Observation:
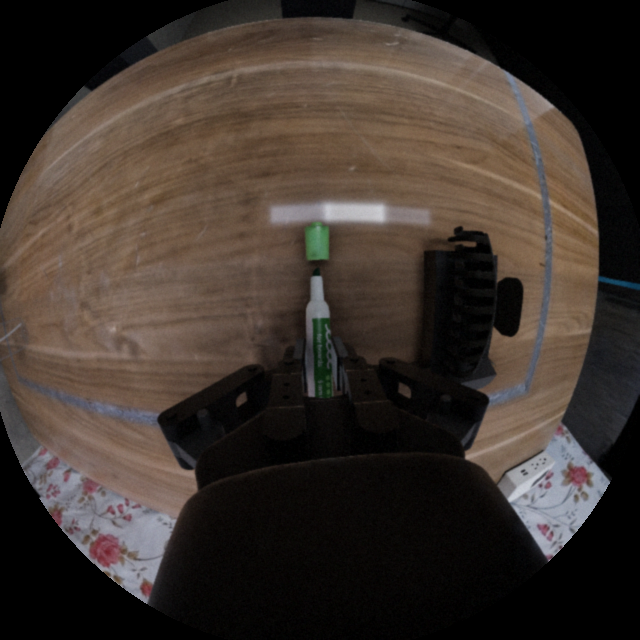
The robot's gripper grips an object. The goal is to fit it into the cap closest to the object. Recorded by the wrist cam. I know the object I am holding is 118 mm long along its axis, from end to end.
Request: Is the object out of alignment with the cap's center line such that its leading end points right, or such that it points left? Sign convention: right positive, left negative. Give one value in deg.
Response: 0
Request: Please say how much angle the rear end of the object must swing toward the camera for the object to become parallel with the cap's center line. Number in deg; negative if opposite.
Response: -14
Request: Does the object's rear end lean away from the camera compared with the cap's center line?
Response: No
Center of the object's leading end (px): (317, 267)
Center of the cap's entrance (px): (317, 259)
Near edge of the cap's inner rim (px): (317, 259)
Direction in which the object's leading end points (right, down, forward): [-0.04, -1.00, 0.00]
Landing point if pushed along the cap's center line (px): (316, 259)
